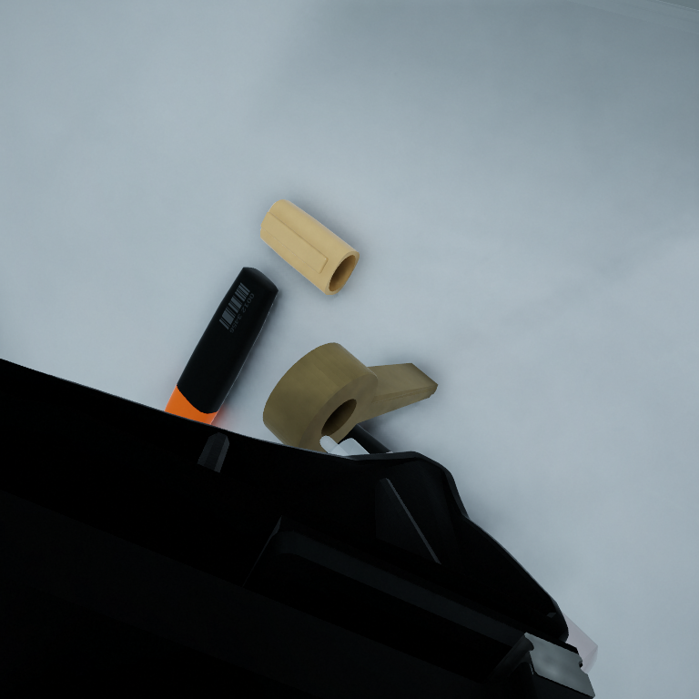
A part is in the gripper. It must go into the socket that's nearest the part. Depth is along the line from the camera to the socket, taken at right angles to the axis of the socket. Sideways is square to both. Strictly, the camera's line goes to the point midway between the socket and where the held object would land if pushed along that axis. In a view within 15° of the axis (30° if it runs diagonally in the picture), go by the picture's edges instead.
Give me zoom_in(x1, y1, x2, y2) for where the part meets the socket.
zoom_in(250, 380, 390, 520)
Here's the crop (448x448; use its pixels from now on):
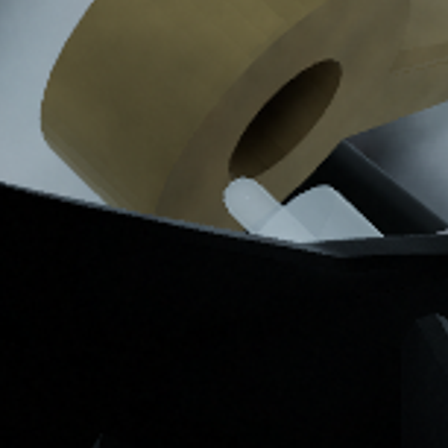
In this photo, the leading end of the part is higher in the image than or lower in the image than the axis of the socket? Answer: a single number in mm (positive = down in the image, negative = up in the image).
7.9
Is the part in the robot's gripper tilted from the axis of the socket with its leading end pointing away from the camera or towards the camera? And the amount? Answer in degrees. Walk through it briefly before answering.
Leading end at (230, 184)
10 mm back along its center line: (302, 255)
If it were straight, that would be at (305, 256)
The difference has a component of 2.0 px towards the camera
At about 3.07 px/mm, that's 2.0 / 3.07 = 0.7 mm
Its back end leans asin(0.7 / 10) = 4° that way, so its leading end points away from the camera
Answer: Away, 4°
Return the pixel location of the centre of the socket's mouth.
(286, 120)
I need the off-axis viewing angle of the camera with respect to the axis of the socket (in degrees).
71°
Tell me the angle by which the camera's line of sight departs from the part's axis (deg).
67°
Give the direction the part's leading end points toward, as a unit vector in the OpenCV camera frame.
[-0.68, -0.58, 0.45]
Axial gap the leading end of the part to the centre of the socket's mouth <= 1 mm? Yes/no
Yes
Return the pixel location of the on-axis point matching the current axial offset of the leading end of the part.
(288, 123)
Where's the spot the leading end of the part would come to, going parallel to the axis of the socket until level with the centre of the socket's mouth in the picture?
(228, 182)
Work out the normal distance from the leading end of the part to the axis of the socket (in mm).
7.9 mm
